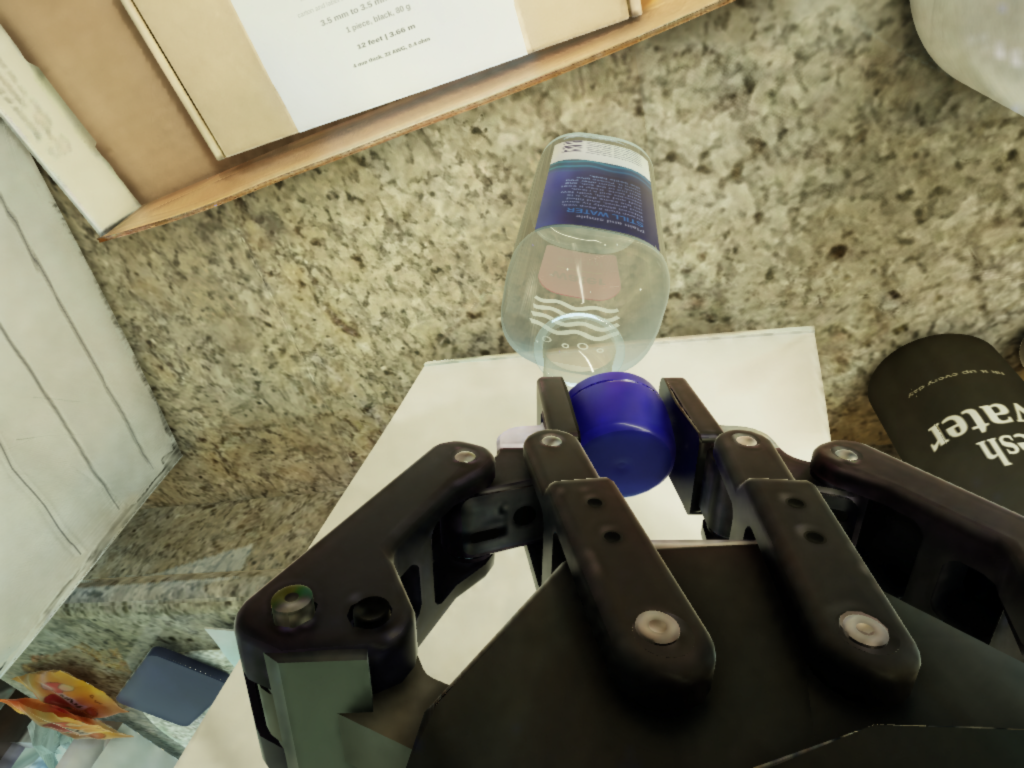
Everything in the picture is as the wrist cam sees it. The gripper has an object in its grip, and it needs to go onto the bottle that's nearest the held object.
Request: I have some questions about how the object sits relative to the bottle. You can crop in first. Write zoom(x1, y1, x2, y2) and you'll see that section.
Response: zoom(460, 170, 780, 490)
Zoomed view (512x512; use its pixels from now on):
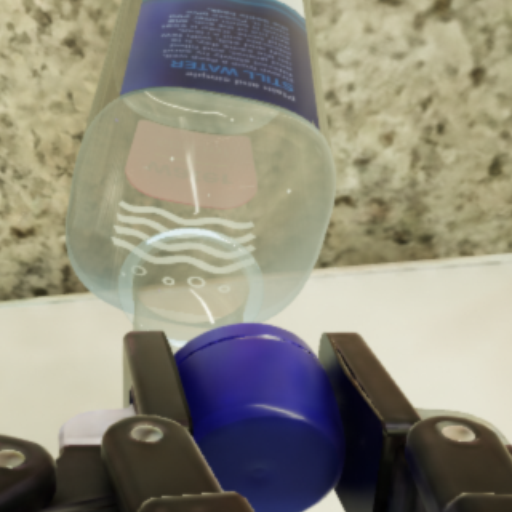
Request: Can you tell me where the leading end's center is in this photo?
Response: (239, 382)
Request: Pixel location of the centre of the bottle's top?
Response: (186, 341)
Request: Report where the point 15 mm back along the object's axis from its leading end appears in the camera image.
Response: (252, 443)
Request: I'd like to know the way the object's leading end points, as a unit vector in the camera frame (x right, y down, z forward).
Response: [-0.02, -0.64, 0.77]
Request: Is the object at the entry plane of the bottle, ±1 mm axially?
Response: no
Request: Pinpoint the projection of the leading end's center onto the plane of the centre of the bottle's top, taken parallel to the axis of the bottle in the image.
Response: (239, 285)
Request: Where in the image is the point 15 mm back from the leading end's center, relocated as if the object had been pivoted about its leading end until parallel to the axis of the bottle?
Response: (238, 441)
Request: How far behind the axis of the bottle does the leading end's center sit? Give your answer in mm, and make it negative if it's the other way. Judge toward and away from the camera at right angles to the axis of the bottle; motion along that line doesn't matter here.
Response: -15
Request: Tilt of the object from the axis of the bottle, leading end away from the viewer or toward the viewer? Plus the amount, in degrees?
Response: 1° toward
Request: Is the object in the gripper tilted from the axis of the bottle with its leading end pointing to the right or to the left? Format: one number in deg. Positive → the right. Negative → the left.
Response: -8
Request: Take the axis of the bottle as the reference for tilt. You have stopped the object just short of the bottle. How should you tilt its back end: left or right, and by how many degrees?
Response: Left, 8°
